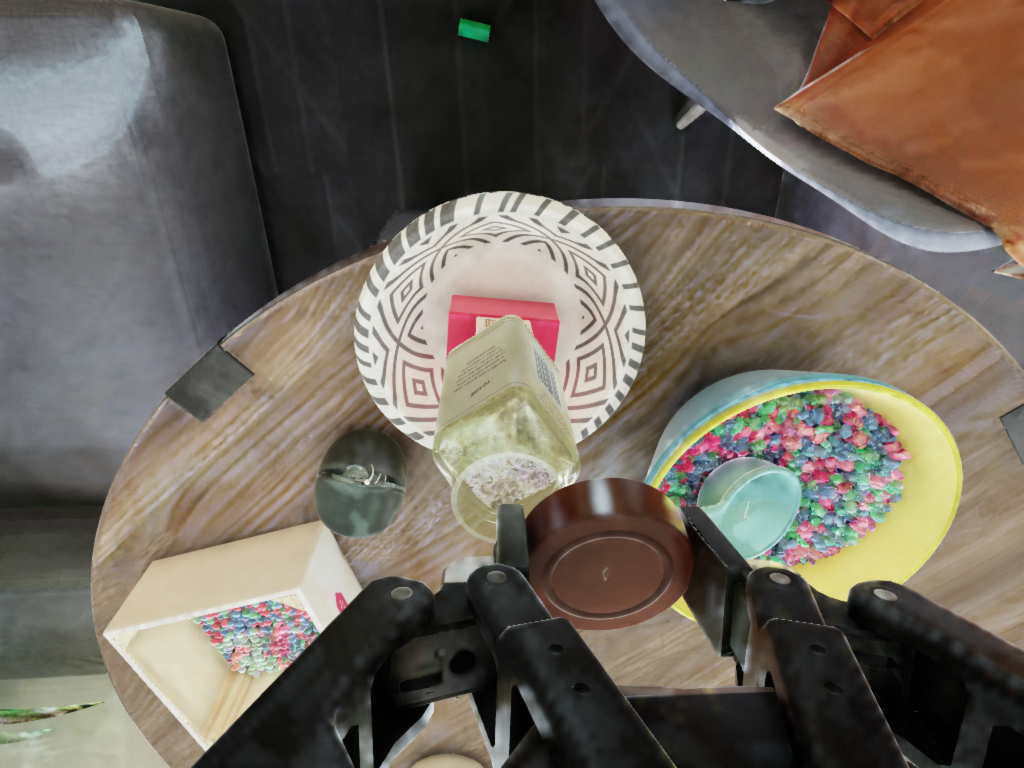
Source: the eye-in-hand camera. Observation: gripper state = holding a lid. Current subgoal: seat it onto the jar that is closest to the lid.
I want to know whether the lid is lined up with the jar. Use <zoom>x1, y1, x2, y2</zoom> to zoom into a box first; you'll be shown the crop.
<zoom>290, 248, 810, 768</zoom>
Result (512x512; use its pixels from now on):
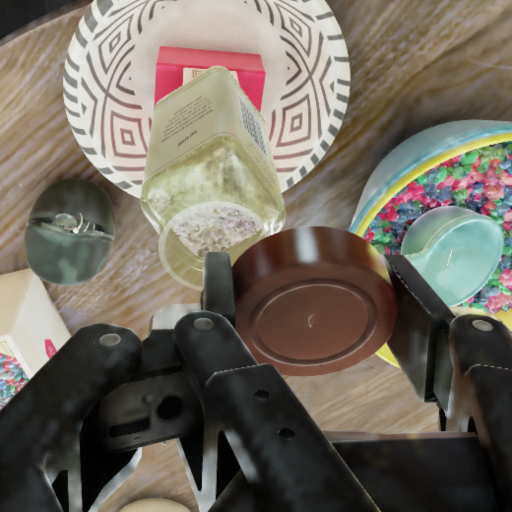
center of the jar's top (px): (215, 248)
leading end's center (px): (305, 287)
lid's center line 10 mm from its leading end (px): (311, 316)
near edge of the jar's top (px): (207, 201)
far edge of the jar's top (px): (223, 291)
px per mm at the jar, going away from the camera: 2.4
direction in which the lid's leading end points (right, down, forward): [-0.03, -0.54, 0.84]
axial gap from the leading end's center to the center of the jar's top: 34.0 mm
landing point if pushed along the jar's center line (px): (288, 215)
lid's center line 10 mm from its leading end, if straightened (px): (311, 314)
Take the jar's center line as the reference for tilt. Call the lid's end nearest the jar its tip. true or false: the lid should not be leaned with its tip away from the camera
false
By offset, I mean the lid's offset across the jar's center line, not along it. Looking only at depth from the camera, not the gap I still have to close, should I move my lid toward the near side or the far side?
Toward the far side.
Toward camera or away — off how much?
9.9 mm toward the camera.
